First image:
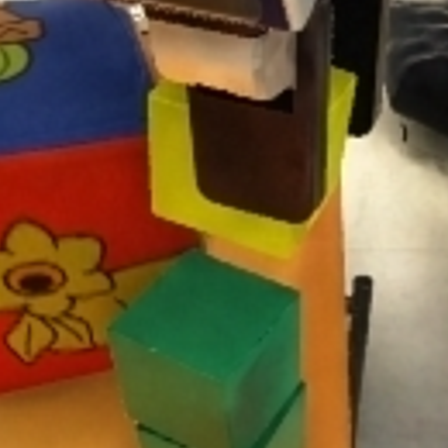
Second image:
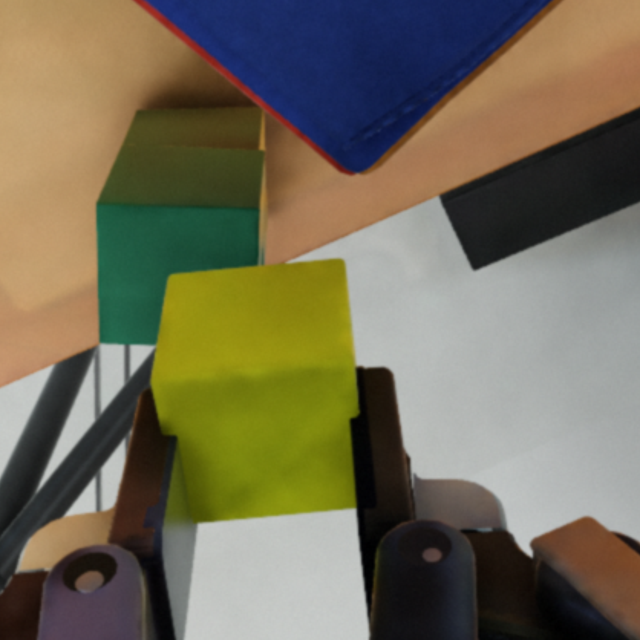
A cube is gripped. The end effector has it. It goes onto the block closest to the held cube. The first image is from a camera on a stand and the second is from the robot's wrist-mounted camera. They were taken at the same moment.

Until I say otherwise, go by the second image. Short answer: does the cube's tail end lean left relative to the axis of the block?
No

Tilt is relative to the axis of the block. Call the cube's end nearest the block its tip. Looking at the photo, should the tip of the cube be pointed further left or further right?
It should be pointed further right.

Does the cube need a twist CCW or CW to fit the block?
It needs an 8° twist CW.

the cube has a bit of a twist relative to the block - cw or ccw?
ccw

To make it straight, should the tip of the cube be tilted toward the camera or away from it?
The tip should be tilted 6° away from the camera.

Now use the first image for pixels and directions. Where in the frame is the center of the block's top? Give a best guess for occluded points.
(205, 307)

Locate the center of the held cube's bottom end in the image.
(249, 198)

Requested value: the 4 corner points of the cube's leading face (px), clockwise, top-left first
(217, 143), (339, 184), (287, 265), (150, 215)

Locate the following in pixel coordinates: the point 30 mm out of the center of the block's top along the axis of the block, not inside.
(192, 187)

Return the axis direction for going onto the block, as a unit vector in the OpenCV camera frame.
[-0.02, 0.75, 0.67]

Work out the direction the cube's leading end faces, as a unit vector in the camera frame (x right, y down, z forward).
[-0.13, 0.72, 0.68]

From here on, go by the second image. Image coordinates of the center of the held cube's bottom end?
(266, 334)

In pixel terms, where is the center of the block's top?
(177, 278)

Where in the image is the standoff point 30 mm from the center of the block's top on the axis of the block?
(156, 370)

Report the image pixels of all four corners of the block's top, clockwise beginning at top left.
(94, 202), (260, 209), (255, 351), (97, 345)

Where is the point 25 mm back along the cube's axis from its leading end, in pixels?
(265, 439)

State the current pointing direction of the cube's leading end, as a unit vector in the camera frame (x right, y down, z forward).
[-0.04, -0.46, 0.89]

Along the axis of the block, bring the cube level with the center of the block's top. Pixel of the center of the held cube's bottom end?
(269, 285)

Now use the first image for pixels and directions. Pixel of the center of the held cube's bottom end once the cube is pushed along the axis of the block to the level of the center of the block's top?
(252, 262)

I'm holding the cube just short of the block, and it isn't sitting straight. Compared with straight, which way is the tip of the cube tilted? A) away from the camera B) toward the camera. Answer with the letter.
A

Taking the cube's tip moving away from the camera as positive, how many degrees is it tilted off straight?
3°
